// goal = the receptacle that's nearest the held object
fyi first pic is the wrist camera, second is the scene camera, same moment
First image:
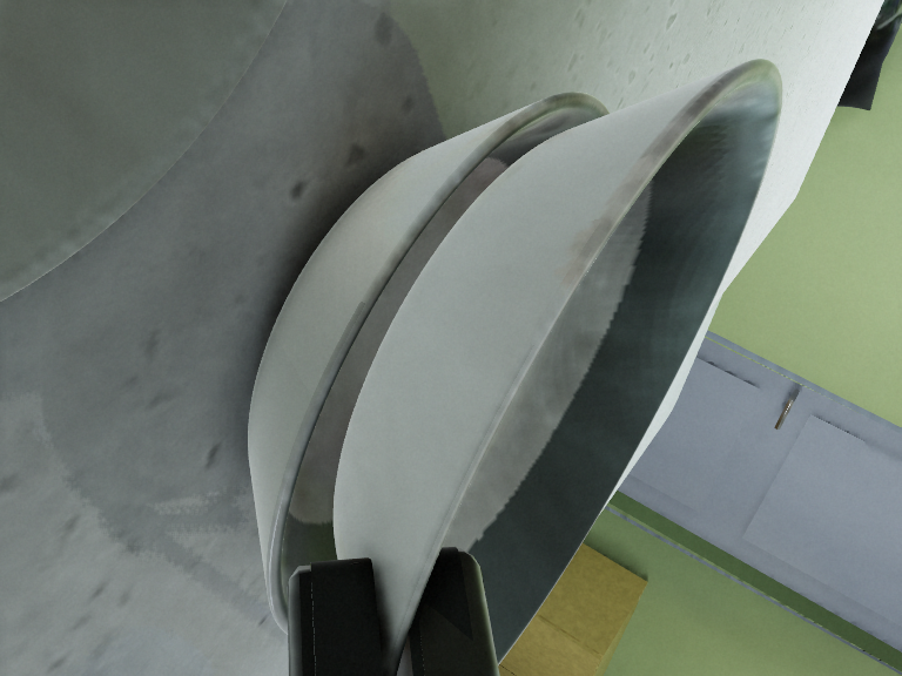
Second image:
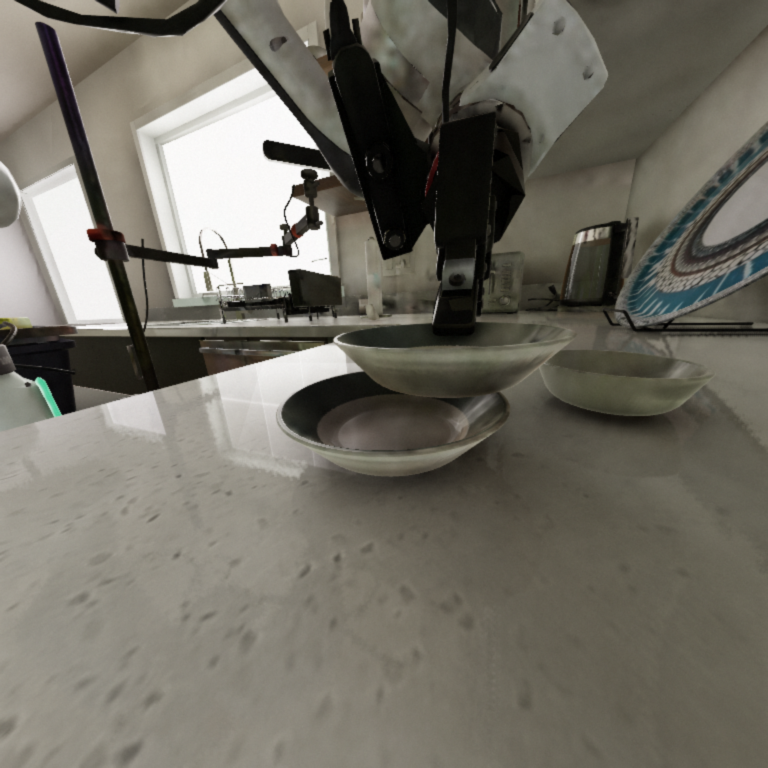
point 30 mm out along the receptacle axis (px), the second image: (388, 321)
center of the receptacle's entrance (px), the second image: (391, 395)

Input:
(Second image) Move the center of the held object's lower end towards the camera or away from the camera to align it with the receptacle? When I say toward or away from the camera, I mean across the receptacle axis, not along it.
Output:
towards

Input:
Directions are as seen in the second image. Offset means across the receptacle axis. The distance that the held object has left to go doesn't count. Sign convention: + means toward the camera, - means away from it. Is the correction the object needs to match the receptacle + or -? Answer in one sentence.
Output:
The correction is +.
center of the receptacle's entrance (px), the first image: (470, 376)
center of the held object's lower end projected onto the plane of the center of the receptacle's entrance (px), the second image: (442, 388)
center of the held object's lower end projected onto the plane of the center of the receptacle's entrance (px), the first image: (435, 329)
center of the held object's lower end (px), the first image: (466, 346)
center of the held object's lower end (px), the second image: (443, 378)
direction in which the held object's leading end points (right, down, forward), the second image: [0.05, 0.96, 0.29]
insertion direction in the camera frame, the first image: [-0.83, -0.45, 0.34]
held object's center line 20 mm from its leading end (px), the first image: (604, 422)
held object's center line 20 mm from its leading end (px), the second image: (443, 330)

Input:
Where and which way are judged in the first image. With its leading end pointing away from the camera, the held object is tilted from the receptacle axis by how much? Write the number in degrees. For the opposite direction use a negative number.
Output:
0
